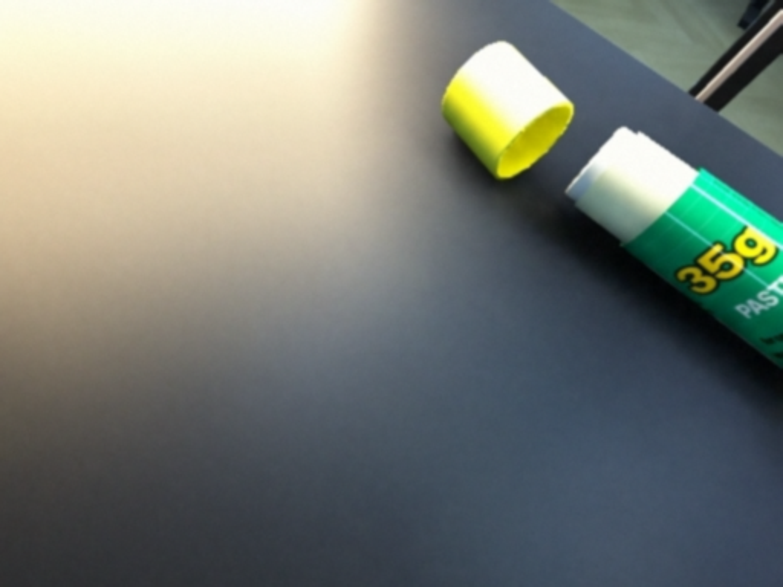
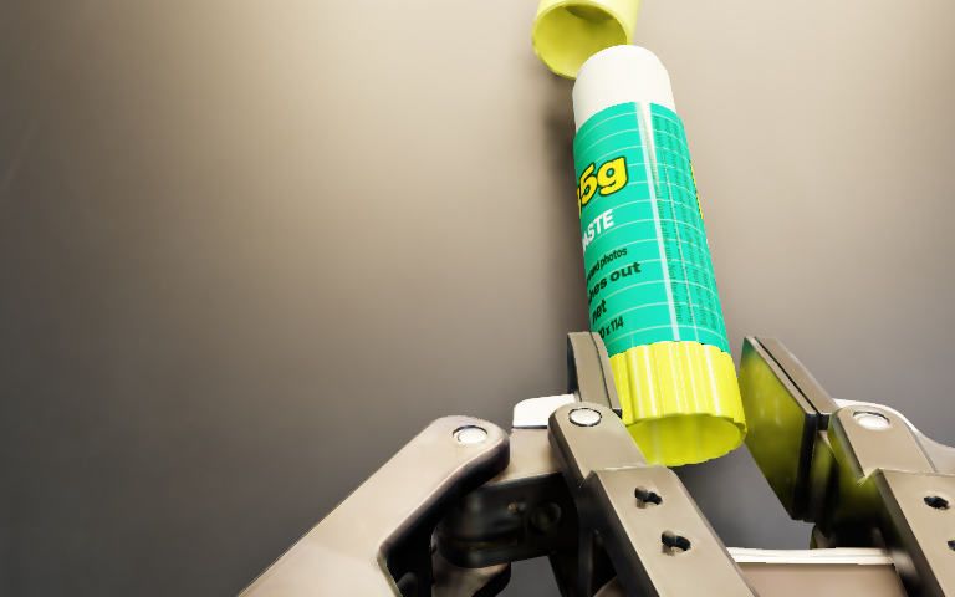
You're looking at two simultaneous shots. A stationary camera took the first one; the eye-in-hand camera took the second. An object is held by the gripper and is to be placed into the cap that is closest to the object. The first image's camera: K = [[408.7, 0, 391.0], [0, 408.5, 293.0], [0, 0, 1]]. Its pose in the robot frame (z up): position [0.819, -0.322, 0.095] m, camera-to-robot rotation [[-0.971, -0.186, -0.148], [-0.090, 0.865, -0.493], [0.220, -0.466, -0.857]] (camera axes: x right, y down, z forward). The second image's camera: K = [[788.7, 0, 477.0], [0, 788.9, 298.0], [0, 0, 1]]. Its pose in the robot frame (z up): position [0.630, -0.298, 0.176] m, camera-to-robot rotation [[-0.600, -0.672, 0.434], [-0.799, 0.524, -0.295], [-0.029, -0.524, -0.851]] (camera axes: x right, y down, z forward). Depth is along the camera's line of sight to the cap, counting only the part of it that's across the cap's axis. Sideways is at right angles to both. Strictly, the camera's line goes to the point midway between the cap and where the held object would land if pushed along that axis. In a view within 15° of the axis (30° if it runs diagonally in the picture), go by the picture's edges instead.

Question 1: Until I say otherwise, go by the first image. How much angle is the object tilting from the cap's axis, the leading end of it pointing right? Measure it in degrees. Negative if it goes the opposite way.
-8
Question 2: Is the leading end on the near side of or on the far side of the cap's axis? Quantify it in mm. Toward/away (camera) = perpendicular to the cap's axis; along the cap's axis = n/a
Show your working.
The first image: leading end at (592, 160), cap at (533, 144)
The second image: leading end at (618, 78), cap at (580, 42)
Let g be the gap along the axis, d the offset away from the first image's camera, and s the offset to the right in the first image
s ≈ 8.6 mm
In the first image it looks 16.9 mm out along the axis: 0.94 g + 0.34 d - 0.01 s = 16.9
In the second image it looks 13.1 mm across the axis (right is positive): 0.89 d + 0.45 s = 13.1
Solving: g = 14.3 mm, d = 10.4 mm
Answer: Far side, 10.4 mm
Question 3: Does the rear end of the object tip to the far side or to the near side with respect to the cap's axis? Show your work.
If it were straight, the object would be seen about 76° from end-on
It's seen about 88° from end-on
Its rear end leans 88 - 76 = 12° to the far side, so its leading end points to the near side
Answer: Far side
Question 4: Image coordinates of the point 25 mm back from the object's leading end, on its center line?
(658, 209)
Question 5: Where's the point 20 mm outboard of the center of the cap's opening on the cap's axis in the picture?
(575, 189)
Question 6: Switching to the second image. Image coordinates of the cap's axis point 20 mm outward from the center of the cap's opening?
(568, 89)
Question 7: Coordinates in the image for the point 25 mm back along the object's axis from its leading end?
(628, 143)
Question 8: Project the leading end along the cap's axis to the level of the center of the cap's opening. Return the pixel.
(626, 44)
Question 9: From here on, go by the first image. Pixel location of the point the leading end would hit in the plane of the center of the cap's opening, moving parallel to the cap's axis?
(562, 130)
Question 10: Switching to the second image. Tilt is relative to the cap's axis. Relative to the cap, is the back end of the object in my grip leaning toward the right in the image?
Yes
